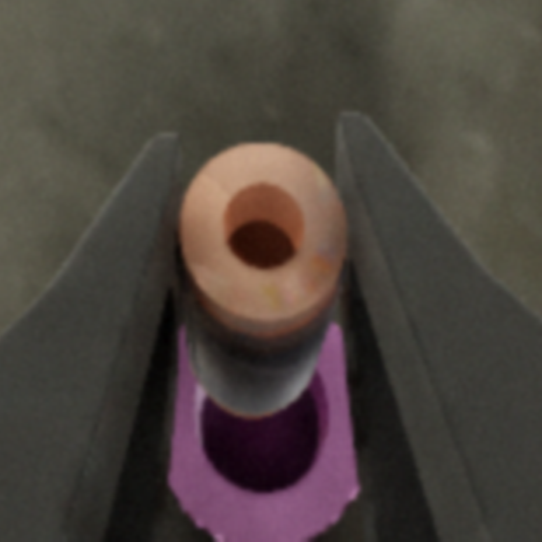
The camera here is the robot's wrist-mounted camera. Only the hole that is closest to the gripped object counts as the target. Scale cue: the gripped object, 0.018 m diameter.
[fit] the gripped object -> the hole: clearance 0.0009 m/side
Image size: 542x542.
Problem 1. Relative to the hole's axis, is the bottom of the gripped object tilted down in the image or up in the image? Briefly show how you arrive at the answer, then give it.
Bottom at [250, 350]
50 mm back along its center line: [261, 247]
If it were straight, that would be at [252, 275]
The difference has a component of 28.2 px up in the image
At about 10.63 px/mm, that's 28.2 / 10.63 = 2.7 mm
Its top leans asin(2.7 / 50) = 3° that way, so its bottom points down in the image
=> Down
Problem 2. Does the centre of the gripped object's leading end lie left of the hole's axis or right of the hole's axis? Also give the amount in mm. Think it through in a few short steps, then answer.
Bottom at [250, 350], hole at [261, 409]
Gap along the axis ≈ 11.2 mm
Pushed straight in, it lands at [250, 361]
Its miss has a component of 9.4 px left
Scale that way ≈ 6.67 px/mm
Offset = 9.4 / 6.67 = 1.4 mm
=> Left, 1.4 mm
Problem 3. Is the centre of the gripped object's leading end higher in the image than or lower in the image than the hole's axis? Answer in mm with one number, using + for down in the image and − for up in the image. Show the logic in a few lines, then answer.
Bottom at [250, 350], hole at [261, 409]
Gap along the axis ≈ 11.2 mm
Pushed straight in, it lands at [250, 361]
Its miss has a component of 48.3 px up in the image
Scale that way ≈ 7.81 px/mm
Offset = 48.3 / 7.81 = 6.2 mm
=> -6.2
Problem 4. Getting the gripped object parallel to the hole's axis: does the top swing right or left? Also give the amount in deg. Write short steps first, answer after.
Bottom at [250, 350]
50 mm back along its center line: [261, 247]
If it were straight, that would be at [252, 275]
The difference has a component of 9.3 px right
At about 9.73 px/mm, that's 9.3 / 9.73 = 1.0 mm
Its top leans asin(1.0 / 50) = 1° that way, so its bottom points left
=> Left, 1 degree
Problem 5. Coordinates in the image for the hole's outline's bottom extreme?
[263, 493]
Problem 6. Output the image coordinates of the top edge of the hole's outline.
[258, 333]
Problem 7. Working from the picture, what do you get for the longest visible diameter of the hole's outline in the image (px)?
160 px
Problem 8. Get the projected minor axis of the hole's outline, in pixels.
134 px
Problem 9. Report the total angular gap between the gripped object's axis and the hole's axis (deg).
3 degrees
